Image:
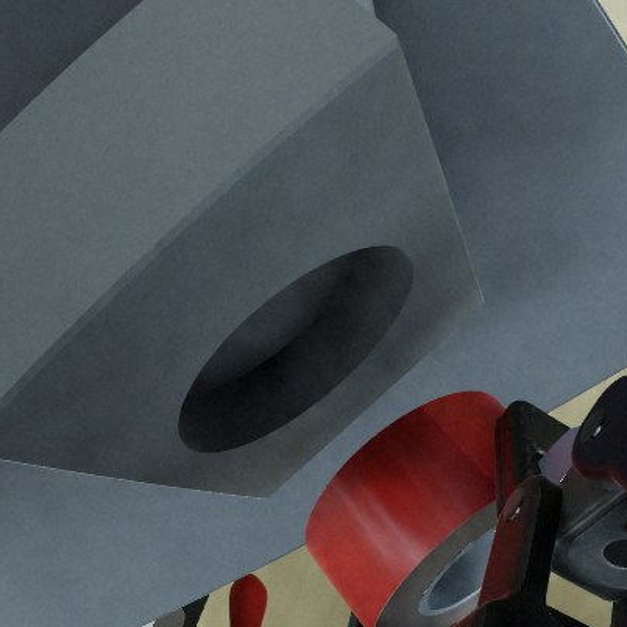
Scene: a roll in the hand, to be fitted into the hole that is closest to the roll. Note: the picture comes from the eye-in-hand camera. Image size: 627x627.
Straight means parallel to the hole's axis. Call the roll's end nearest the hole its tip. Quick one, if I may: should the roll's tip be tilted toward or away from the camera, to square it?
Toward

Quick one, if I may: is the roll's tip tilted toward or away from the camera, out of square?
Away

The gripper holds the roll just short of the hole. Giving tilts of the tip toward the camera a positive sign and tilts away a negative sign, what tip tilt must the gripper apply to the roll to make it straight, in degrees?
+15°

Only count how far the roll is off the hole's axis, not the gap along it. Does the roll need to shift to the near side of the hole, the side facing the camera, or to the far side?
near

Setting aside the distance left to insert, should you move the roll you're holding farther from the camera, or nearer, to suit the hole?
Nearer
